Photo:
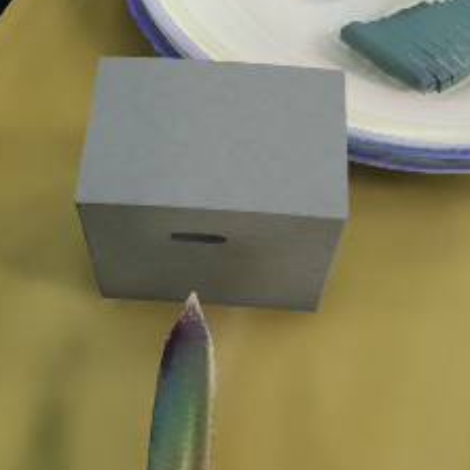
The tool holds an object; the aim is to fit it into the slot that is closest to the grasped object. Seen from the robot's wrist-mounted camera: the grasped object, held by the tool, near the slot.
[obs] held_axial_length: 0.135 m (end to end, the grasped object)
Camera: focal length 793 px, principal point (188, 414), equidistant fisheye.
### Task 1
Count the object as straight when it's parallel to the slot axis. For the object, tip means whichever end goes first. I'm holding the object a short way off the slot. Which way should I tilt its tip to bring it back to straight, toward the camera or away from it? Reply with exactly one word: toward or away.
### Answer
toward

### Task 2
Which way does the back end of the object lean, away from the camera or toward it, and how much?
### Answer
Toward the camera, 8.6 degrees.

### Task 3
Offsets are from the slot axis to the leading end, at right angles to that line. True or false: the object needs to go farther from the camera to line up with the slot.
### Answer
False

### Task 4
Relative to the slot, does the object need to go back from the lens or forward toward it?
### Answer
Forward toward the lens, 5 mm.
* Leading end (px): (193, 291)
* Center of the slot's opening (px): (197, 237)
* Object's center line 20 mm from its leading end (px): (187, 359)
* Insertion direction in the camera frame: [0.08, -0.96, 0.27]
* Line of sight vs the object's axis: 56.6°
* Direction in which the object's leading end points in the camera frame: [0.07, -0.91, 0.41]
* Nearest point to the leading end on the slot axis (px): (193, 283)
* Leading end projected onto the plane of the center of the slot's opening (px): (197, 247)
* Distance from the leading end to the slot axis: 5 mm
